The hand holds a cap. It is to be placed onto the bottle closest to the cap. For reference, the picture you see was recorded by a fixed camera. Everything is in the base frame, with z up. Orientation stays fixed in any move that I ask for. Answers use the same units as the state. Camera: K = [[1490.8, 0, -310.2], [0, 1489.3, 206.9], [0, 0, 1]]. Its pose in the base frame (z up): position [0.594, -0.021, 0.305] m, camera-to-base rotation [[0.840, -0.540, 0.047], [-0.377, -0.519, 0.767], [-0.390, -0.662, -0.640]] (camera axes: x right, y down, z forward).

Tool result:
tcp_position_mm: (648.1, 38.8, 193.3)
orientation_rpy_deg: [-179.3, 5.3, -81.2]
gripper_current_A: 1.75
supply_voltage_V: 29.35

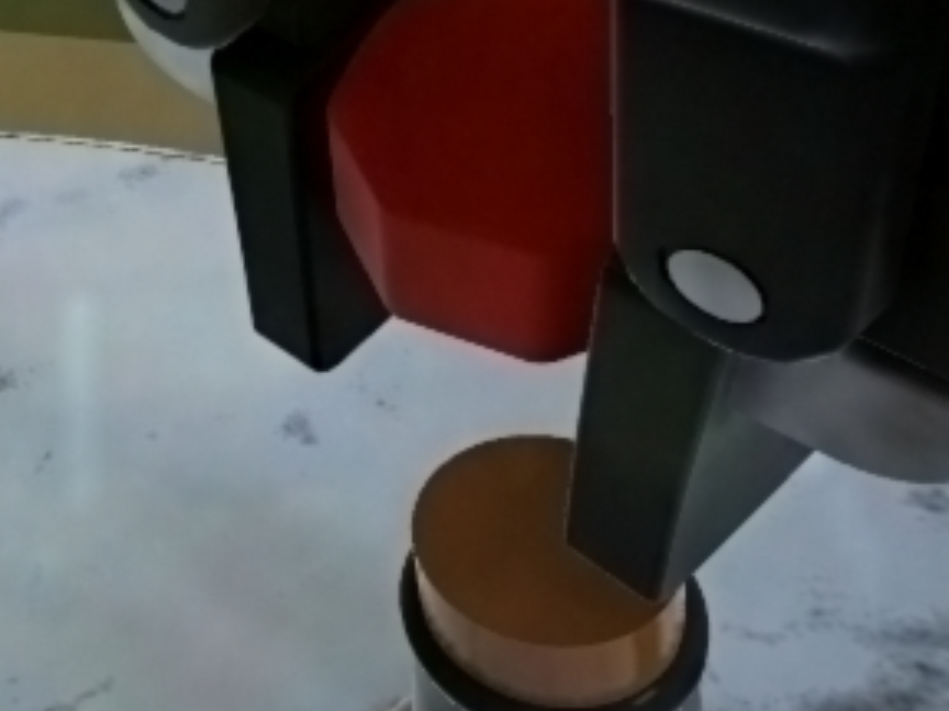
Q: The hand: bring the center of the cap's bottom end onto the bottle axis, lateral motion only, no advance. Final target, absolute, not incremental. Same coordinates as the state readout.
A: (645.0, 35.8, 193.3)
